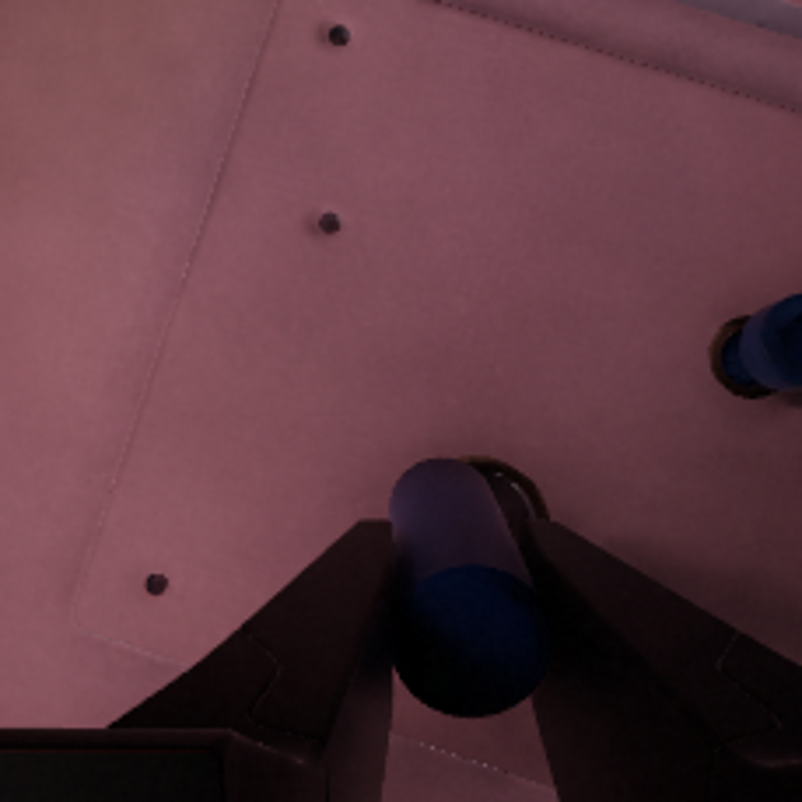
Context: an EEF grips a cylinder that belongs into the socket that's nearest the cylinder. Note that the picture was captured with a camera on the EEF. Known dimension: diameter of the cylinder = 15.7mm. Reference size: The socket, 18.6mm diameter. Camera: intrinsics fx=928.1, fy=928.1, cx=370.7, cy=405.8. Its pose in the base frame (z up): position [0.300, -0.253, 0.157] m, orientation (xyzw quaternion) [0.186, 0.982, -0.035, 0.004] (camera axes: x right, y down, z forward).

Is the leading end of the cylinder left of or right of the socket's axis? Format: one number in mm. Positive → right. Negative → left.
-6
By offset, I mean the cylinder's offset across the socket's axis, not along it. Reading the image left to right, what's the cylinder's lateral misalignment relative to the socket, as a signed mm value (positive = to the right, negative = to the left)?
-6 mm
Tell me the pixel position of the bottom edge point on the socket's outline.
[478, 593]
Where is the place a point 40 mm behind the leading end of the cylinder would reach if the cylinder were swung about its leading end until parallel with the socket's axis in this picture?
[462, 524]
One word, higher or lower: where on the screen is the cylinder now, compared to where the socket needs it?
higher
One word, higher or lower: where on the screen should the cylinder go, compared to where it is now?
lower
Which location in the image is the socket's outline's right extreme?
[540, 531]
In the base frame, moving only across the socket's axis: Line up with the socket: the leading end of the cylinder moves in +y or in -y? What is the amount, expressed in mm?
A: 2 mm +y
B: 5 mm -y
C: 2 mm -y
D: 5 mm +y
D
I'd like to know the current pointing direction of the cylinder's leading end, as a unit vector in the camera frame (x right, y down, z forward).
[0.01, -0.16, 0.99]
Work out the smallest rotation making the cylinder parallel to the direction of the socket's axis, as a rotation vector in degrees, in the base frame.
[12, -4, 0]
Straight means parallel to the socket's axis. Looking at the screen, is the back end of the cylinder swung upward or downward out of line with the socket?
downward
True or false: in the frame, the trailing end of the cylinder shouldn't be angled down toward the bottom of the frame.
True
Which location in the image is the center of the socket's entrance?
[478, 531]
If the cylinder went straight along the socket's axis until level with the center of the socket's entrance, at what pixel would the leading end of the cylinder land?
[440, 507]
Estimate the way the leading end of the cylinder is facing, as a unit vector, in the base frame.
[-0.08, -0.21, -0.97]
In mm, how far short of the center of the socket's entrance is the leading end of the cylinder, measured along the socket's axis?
Can't tell exactly from nearly end-on: probably 0 to 16 mm. A look from the side would settle it.
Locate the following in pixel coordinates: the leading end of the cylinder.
[441, 508]
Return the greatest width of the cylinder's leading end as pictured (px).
106 px
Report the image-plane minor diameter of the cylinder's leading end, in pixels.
102 px
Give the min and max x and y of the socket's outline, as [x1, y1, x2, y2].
[416, 469, 539, 593]
